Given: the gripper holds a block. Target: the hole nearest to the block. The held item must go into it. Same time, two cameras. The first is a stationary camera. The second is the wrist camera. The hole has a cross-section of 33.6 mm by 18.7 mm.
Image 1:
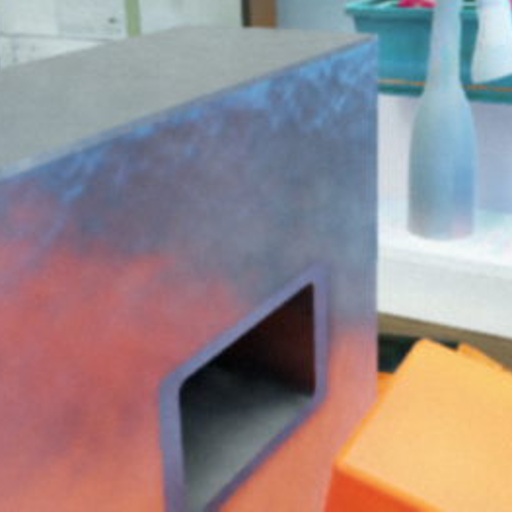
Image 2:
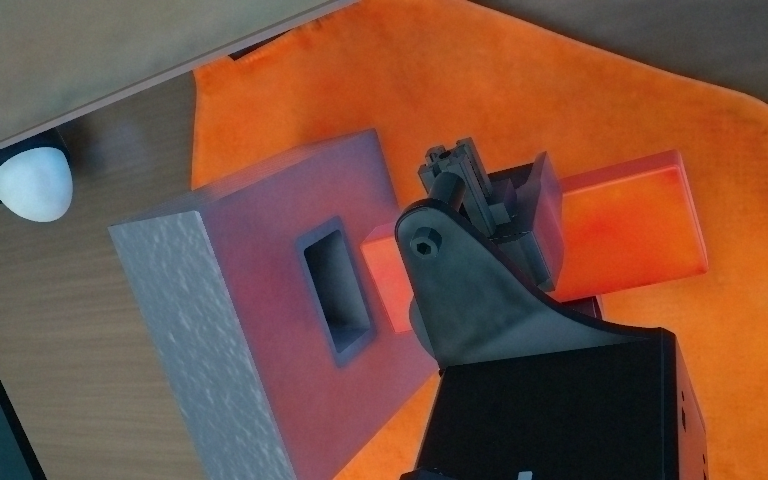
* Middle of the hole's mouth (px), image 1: (255, 390)
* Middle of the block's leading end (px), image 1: (368, 435)
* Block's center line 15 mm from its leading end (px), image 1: (484, 490)
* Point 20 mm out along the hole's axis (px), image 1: (398, 431)
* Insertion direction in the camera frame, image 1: [-0.85, -0.12, 0.52]
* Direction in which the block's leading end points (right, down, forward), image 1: [-0.86, -0.31, 0.40]
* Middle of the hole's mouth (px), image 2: (338, 290)
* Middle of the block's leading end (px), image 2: (383, 280)
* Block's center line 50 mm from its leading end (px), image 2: (550, 242)
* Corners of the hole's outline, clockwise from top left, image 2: (302, 250), (339, 227), (371, 327), (337, 355)
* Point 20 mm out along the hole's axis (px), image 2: (392, 286)
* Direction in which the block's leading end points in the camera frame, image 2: [-0.89, 0.22, 0.41]
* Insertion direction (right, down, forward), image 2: [-0.81, 0.10, 0.58]
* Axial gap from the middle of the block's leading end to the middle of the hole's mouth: 15.7 mm
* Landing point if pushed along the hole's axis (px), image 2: (342, 284)
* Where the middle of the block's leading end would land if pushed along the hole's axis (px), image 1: (260, 403)
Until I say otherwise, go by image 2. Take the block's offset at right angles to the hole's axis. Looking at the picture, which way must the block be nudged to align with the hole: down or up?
Down
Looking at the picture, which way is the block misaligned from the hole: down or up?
Up
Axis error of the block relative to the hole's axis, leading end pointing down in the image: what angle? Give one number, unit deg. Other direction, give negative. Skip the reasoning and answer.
+7
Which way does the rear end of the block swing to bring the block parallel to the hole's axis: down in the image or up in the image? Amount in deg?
Down, 7°
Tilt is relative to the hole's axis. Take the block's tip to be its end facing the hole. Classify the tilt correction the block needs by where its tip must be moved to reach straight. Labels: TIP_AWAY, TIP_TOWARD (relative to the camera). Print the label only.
TIP_AWAY
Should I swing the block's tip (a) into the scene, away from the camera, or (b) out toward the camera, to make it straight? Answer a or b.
a
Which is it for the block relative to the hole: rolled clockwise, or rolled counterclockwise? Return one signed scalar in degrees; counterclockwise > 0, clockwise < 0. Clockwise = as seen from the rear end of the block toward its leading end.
+3
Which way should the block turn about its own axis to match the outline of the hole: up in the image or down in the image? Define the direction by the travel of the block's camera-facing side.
Up
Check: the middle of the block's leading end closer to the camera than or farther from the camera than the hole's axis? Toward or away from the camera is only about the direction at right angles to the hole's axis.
Farther
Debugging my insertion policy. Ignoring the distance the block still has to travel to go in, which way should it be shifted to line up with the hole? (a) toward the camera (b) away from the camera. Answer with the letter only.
a
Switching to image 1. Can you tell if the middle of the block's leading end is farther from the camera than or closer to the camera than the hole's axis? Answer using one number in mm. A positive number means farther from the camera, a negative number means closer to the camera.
+2.1
